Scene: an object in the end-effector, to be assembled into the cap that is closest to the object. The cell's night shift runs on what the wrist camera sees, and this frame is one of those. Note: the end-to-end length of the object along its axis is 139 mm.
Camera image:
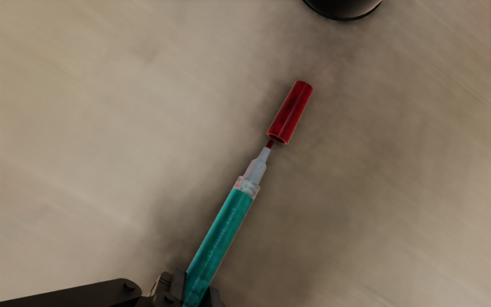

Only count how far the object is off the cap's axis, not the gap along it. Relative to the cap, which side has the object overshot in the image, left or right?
Left

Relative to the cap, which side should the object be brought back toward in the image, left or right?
Right

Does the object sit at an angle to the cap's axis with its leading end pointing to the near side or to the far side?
Far side

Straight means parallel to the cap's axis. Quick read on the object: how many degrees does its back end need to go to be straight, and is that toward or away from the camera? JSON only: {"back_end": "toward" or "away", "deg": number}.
{"back_end": "away", "deg": 12}

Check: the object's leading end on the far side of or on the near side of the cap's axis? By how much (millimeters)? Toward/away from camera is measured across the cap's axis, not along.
Unclear from this view: somewhere between 1.0 mm to the far side and 14.0 mm to the far side. I'd look again from closer, or from another side.

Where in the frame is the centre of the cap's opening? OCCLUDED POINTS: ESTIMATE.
[276, 138]

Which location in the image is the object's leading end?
[271, 140]

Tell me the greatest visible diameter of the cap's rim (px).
18 px

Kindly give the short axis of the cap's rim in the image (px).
4 px

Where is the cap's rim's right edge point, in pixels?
[284, 142]

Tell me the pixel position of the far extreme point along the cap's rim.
[275, 140]

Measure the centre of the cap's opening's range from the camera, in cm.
19.9 cm

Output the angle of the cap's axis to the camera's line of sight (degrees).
77°

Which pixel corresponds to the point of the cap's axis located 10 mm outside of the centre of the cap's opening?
[270, 151]

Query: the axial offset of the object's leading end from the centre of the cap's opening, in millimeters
2.0 mm

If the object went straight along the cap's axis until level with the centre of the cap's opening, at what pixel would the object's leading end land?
[273, 138]

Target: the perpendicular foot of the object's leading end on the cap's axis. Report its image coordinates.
[275, 141]

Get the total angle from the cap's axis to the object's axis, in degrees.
12°
